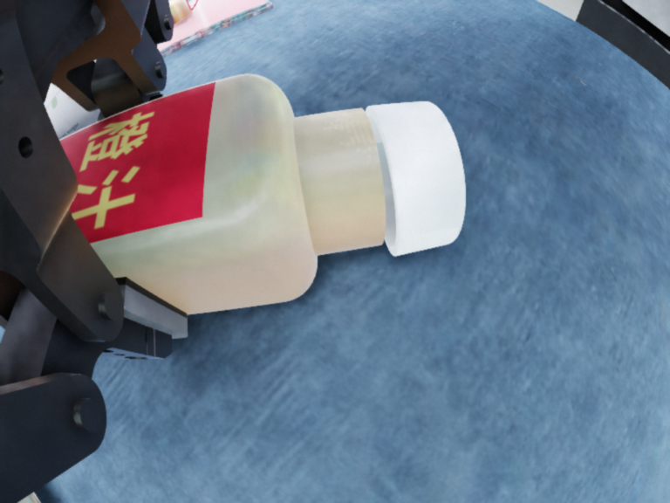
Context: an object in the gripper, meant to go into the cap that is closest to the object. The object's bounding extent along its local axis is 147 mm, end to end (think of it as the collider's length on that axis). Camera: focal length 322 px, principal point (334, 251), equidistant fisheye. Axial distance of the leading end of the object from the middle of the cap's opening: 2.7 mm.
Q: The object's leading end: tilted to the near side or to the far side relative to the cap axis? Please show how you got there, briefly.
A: If it were straight, the object would be seen about 84° from end-on
It's seen about 81° from end-on
Its rear end leans 84 - 81 = 3° to the near side, so its leading end points to the far side
Answer: far side
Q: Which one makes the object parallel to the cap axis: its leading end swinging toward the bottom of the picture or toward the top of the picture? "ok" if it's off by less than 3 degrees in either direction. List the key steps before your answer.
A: Leading end at (369, 176)
50 mm back along its center line: (182, 210)
If it were straight, that would be at (186, 215)
The difference has a component of 5.0 px toward the top of the picture
At about 3.68 px/mm, that's 5.0 / 3.68 = 1.4 mm
Its rear end leans asin(1.4 / 50) = 2° that way, so its leading end points toward the bottom of the picture
Answer: ok
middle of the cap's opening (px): (379, 181)
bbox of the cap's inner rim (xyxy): [365, 113, 396, 248]
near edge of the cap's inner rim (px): (391, 180)
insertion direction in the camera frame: [0.98, -0.18, -0.04]
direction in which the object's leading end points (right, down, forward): [0.99, -0.16, 0.01]
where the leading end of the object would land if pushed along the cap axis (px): (379, 175)
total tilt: 3 degrees
